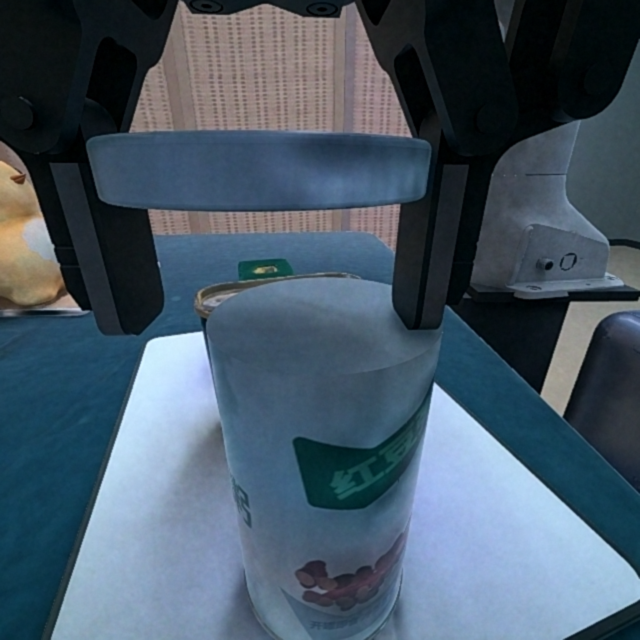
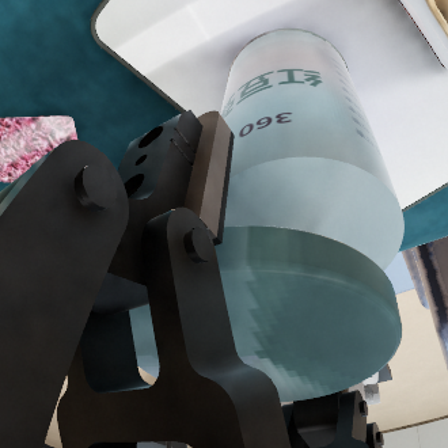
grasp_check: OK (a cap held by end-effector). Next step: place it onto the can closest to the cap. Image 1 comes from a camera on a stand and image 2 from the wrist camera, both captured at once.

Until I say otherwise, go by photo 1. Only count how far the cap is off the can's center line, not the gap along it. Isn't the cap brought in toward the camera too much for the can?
Yes

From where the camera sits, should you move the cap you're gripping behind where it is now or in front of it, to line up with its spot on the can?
Behind

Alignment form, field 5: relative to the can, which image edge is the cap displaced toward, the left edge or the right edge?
Left edge

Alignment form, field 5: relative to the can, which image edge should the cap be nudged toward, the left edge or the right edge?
Right edge

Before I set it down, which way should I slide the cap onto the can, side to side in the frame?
Right
